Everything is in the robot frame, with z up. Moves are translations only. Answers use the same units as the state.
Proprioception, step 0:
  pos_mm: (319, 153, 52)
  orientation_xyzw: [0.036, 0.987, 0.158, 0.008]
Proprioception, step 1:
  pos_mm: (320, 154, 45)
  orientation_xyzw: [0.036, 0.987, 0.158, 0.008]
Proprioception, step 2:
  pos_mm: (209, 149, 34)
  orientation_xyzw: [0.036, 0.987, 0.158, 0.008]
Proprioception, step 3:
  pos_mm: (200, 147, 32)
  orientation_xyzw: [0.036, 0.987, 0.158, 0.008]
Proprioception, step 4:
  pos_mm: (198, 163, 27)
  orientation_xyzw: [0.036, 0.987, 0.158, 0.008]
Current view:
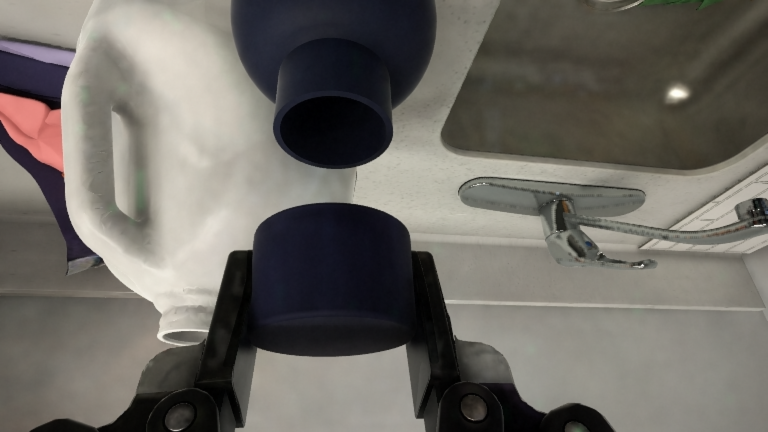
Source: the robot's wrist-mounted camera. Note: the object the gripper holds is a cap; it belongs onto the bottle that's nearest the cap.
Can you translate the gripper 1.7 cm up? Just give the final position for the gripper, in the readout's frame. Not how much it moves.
(198, 163, 44)
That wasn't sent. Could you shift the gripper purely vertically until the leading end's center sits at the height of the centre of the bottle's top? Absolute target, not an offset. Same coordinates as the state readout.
(198, 163, -7)
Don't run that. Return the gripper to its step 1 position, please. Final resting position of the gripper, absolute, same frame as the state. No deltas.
(320, 154, 45)
